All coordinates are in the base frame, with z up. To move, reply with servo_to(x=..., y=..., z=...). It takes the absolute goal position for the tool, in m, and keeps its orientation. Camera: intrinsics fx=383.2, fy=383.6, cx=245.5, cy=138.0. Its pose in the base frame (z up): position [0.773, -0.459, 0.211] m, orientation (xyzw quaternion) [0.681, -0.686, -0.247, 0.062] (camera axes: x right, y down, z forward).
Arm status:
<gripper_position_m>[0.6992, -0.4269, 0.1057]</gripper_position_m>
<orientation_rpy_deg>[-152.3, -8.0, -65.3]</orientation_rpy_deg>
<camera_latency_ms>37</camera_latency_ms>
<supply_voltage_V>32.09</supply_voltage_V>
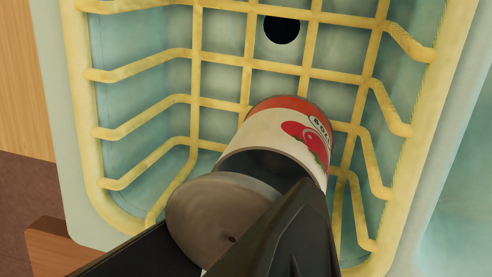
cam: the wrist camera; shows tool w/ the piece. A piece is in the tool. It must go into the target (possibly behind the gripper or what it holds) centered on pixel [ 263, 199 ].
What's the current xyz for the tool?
[0.6992, -0.4269, 0.1057]
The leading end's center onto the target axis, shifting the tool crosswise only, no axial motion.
servo_to(x=0.6938, y=-0.4296, z=0.1057)
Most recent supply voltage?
32.09 V
